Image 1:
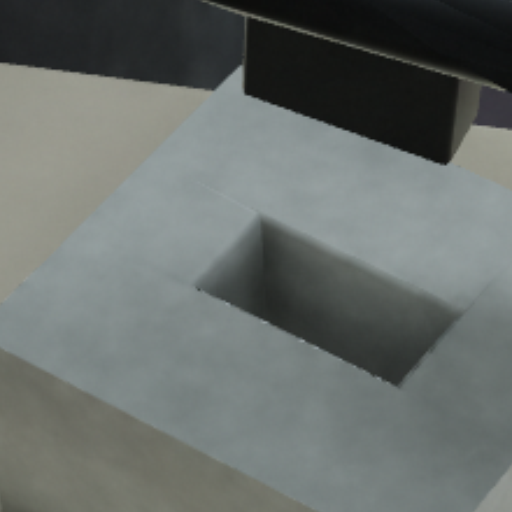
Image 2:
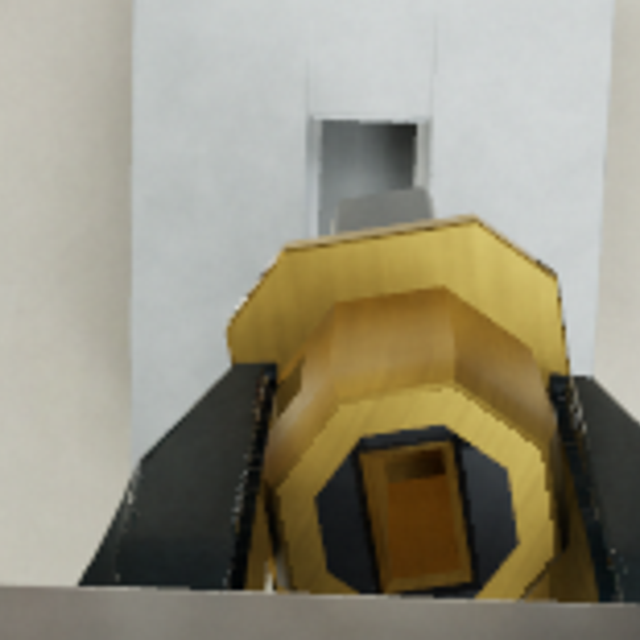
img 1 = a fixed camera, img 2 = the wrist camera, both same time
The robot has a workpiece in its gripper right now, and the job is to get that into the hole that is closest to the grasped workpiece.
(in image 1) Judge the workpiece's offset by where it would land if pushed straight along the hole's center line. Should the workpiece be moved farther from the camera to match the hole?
No
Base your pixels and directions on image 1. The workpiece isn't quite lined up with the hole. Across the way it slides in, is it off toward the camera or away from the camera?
away
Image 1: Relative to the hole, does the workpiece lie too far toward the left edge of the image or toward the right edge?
It lies too far toward the right edge.
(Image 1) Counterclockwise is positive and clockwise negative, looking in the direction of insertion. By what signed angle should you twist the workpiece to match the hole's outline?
-11°
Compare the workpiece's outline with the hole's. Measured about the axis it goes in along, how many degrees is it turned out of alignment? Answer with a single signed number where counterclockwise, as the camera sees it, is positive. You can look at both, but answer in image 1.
+11 degrees
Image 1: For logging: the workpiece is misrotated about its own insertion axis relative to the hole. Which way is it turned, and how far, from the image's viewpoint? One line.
counterclockwise 11 degrees
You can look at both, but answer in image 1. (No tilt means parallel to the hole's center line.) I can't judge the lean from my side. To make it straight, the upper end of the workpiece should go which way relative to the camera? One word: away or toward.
away
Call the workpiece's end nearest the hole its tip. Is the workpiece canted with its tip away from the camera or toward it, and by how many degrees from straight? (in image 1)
Tip away from the camera, 3°
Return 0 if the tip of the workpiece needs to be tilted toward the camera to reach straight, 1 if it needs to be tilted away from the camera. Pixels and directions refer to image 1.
0
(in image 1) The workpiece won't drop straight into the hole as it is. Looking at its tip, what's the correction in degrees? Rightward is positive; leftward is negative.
+4°
